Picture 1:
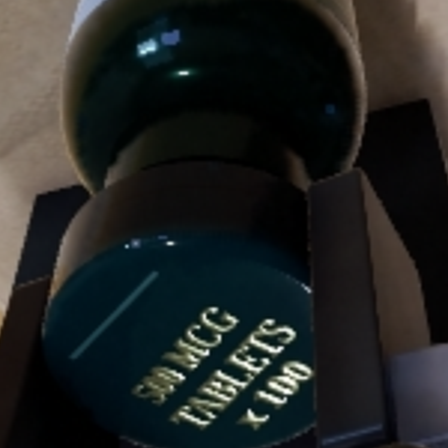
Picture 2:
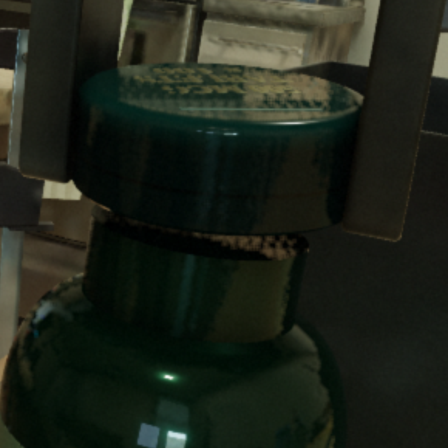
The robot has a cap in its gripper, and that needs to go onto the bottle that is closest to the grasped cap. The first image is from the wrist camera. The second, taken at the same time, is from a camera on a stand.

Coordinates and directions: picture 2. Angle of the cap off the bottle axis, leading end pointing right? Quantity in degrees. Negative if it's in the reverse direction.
4
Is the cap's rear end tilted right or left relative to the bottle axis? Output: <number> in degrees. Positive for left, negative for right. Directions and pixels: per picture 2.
4
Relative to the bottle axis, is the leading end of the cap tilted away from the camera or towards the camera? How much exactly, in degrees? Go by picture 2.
Away, 5°
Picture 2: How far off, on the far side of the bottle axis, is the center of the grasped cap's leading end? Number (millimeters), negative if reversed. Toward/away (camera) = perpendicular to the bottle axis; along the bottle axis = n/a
1.3
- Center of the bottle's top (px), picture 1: (207,234)
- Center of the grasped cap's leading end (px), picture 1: (205,274)
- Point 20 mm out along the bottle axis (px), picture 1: (201,363)
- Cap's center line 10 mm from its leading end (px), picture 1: (202,333)
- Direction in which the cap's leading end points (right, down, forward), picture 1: [0.02, -0.49, 0.87]
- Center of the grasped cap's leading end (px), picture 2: (212,187)
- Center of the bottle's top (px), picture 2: (198,225)
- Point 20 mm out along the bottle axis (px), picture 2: (222,85)
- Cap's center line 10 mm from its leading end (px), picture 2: (219,118)
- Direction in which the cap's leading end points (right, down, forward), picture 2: [-0.02, 0.95, 0.32]
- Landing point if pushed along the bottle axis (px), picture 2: (206,224)
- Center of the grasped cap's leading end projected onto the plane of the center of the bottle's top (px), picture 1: (206,242)
